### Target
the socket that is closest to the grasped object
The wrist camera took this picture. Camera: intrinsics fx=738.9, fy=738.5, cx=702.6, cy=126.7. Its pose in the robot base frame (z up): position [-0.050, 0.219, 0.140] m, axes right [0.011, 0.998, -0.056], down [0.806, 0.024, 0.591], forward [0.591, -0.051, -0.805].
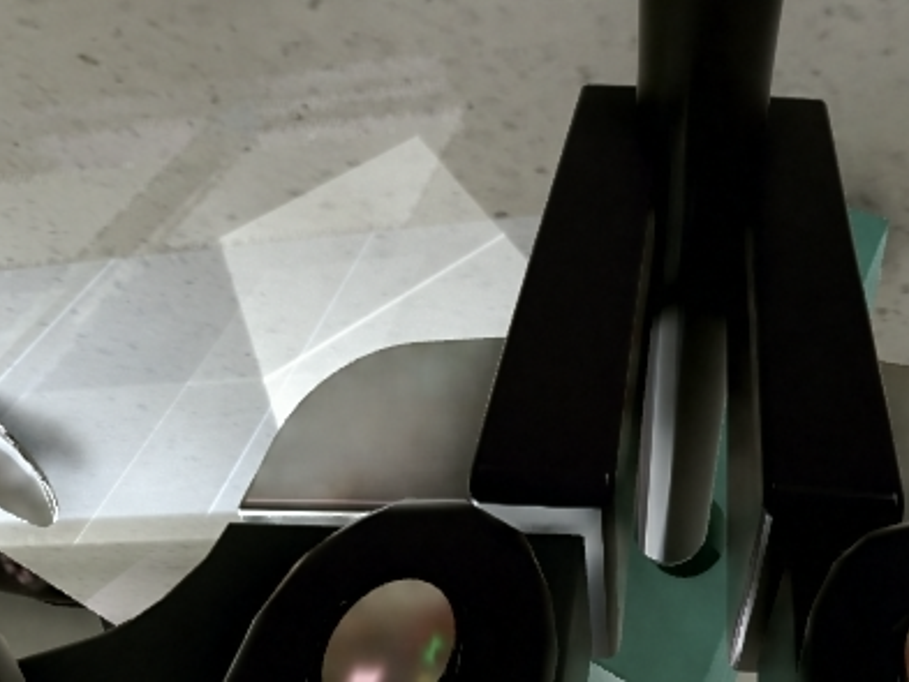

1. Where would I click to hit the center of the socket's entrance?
(685,531)

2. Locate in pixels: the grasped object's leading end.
(668,529)

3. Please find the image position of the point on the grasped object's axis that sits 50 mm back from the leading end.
(685,293)

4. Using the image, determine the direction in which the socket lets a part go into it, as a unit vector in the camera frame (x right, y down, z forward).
[0.01, 0.81, 0.59]

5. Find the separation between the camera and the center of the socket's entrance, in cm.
13.3 cm

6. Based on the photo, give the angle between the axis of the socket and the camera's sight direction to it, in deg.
25°

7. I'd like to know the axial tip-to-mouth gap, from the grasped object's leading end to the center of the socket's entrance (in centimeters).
1.38 cm

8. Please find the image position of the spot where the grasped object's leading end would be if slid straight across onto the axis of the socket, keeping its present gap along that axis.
(682,486)

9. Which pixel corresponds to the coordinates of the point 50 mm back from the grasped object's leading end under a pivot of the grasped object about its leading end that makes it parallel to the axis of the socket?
(649,287)

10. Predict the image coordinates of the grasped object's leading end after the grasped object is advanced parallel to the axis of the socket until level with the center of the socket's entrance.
(672,573)

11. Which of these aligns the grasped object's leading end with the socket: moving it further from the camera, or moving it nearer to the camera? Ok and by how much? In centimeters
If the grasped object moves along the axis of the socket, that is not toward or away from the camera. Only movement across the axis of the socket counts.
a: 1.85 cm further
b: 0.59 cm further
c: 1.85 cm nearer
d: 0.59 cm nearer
b

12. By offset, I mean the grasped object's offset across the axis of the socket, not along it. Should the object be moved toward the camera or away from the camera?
away from the camera

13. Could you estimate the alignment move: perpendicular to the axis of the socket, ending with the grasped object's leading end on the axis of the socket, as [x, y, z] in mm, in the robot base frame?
[0.0, 1.5, -6.2]

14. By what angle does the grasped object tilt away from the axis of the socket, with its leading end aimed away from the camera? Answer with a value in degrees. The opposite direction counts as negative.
+1

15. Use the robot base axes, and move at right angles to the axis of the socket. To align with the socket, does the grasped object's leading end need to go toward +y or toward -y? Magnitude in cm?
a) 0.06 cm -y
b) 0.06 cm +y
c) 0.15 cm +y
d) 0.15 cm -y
c

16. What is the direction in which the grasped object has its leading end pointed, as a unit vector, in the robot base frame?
[1.00, -0.07, -0.01]

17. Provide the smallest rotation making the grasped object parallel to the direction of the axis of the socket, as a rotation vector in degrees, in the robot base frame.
[0, -1, 4]

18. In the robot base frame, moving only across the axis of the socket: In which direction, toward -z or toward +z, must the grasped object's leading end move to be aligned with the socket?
-z

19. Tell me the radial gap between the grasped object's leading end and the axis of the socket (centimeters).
0.64 cm
